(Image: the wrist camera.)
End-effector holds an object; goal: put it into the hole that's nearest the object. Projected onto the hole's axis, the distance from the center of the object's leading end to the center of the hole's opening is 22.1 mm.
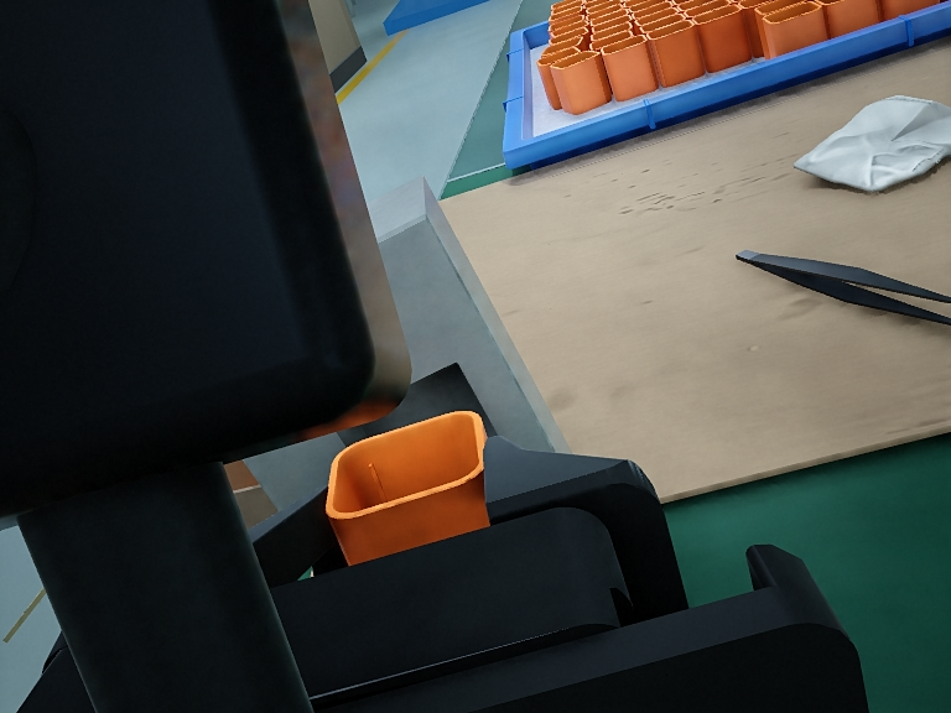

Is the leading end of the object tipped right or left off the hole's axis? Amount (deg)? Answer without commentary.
0°
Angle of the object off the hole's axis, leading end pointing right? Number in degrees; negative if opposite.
0
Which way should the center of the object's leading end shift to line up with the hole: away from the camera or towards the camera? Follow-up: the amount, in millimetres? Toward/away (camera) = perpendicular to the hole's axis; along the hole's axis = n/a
2 mm away
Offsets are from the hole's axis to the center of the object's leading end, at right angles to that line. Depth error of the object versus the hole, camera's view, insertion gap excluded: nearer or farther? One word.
nearer
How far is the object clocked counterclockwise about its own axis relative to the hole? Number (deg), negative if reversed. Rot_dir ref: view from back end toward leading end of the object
-10
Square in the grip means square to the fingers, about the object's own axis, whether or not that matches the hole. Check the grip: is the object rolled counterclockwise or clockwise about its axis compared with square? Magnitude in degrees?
1° counterclockwise
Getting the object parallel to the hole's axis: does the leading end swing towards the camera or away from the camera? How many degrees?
4° towards
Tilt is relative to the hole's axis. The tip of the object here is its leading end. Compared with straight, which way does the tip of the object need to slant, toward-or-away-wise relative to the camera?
Toward the camera
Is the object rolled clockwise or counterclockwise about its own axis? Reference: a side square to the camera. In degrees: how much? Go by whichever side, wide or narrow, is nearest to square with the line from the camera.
16° counterclockwise
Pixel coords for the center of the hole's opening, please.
[429, 453]
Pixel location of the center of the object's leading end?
[431, 495]
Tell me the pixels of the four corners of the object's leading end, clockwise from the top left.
[346, 443], [464, 407], [512, 545], [400, 579]
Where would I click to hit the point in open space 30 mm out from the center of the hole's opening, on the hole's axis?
[433, 524]
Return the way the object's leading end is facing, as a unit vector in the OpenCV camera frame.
[-0.06, -0.34, 0.94]
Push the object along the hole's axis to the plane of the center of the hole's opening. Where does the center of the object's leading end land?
[429, 445]
